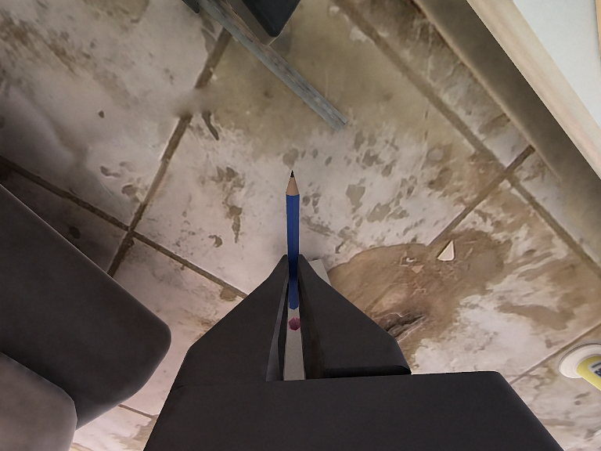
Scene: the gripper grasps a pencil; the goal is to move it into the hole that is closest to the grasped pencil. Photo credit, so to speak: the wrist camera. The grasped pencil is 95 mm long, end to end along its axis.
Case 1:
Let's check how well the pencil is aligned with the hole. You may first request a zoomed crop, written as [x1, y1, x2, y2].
[250, 260, 360, 370]
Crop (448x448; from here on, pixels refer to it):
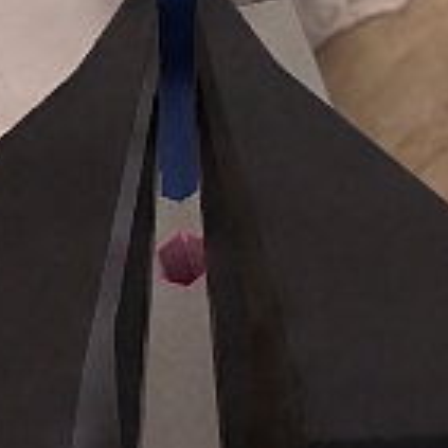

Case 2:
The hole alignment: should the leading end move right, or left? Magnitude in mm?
Left, 2.9 mm

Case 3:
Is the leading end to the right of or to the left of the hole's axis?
Right

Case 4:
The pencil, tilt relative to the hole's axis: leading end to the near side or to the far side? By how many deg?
0°

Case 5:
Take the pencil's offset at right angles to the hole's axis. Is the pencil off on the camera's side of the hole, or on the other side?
the camera's side

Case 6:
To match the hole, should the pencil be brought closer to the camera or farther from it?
Farther

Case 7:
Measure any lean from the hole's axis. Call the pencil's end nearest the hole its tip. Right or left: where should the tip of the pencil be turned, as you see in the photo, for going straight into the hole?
right

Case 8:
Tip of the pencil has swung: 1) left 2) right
1

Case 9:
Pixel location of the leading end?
(177, 184)

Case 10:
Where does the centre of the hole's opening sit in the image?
(184, 258)

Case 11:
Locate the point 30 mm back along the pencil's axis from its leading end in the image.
(176, 58)

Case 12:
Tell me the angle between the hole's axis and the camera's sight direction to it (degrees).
31°

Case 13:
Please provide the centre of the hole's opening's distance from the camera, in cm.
17.9 cm

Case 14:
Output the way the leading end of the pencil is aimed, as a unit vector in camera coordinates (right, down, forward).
[-0.01, 0.87, 0.50]

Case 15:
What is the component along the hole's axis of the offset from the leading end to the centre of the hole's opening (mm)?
35.2 mm

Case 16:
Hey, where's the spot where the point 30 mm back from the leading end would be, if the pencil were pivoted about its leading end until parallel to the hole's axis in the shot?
(144, 68)

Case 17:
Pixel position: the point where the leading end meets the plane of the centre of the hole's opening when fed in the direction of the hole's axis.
(207, 289)

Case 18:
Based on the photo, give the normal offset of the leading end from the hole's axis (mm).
8.3 mm
